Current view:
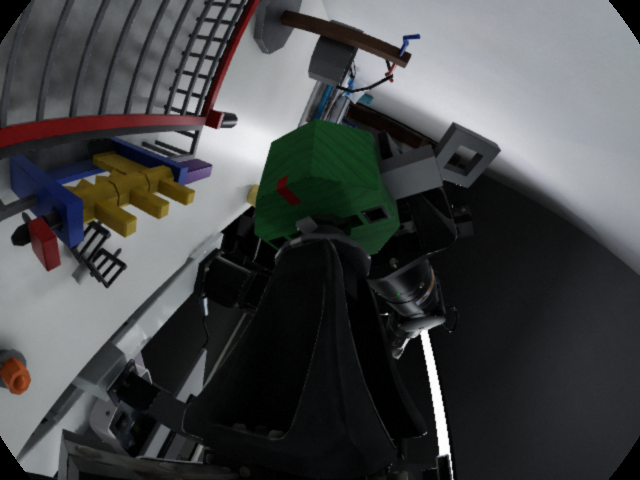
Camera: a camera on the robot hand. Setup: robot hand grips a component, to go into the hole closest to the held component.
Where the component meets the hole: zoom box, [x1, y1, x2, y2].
[250, 160, 380, 290]
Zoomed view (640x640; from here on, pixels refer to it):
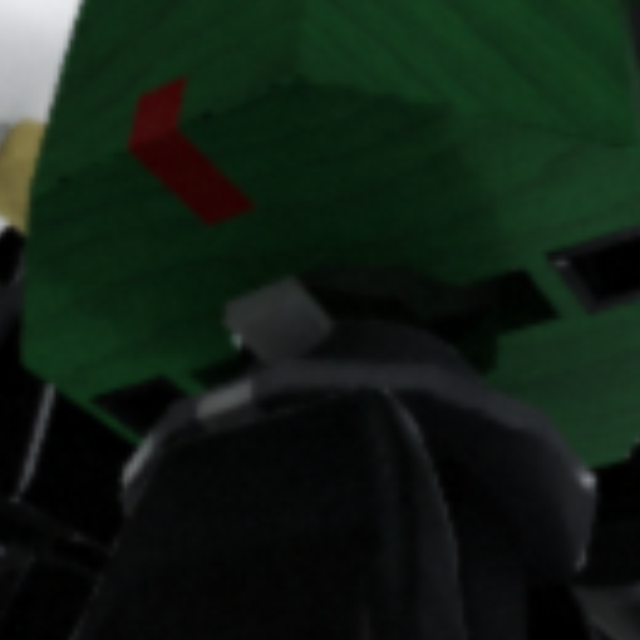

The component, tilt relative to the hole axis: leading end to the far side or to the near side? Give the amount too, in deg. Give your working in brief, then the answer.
If it were straight, the component would be seen about 58° from end-on
It's seen about 51° from end-on
Its tail end leans 58 - 51 = 7° to the near side, so its leading end points to the far side
Answer: far side, 7°

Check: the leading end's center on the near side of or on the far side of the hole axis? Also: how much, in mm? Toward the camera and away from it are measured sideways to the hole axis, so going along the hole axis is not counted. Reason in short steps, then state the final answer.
Leading end at [363, 393], hole at [368, 345]
Gap along the axis ≈ 5.3 mm
Pushed straight in, it lands at [365, 346]
Its miss has a component of 1.7 px to the far side
Scale that way ≈ 5.8 px/mm
Offset = 1.7 / 5.8 = 0.3 mm
Answer: far side, 0.3 mm
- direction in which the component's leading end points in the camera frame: [0.04, -0.77, 0.63]
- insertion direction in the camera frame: [0.05, -0.85, 0.52]
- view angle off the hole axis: 56°
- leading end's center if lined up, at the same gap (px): [366, 392]
